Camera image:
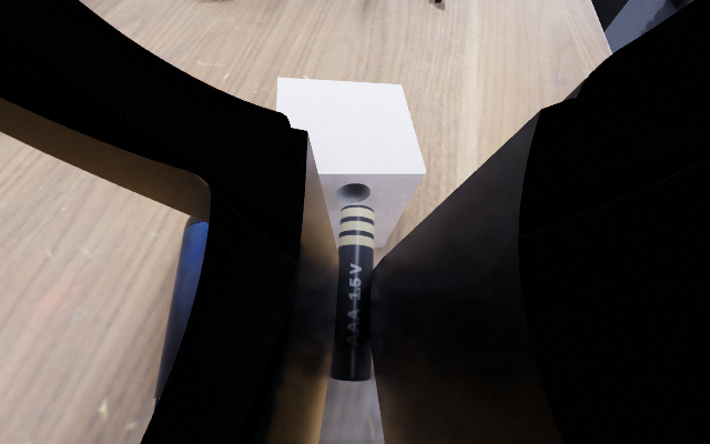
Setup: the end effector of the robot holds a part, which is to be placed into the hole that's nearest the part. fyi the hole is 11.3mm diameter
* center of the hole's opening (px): (353, 193)
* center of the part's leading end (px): (357, 208)
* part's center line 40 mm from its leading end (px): (351, 357)
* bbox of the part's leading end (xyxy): [340, 200, 374, 215]
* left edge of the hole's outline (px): (335, 196)
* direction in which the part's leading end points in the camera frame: [0.04, -0.93, 0.37]
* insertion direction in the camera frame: [-0.11, -0.88, 0.46]
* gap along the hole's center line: 0.0074 m
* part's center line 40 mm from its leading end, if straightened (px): (377, 356)
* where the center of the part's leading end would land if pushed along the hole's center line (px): (354, 188)

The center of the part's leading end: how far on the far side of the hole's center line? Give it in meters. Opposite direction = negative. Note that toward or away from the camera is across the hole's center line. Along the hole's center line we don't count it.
-0.0032

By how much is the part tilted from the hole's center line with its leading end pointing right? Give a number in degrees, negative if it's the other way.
+9.1

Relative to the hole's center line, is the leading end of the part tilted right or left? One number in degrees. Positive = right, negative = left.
+9.1

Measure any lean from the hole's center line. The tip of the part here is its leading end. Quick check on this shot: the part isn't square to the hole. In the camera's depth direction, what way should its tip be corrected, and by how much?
Away from the camera, 5.4°

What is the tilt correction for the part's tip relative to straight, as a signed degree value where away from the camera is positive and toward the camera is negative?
+5.4°
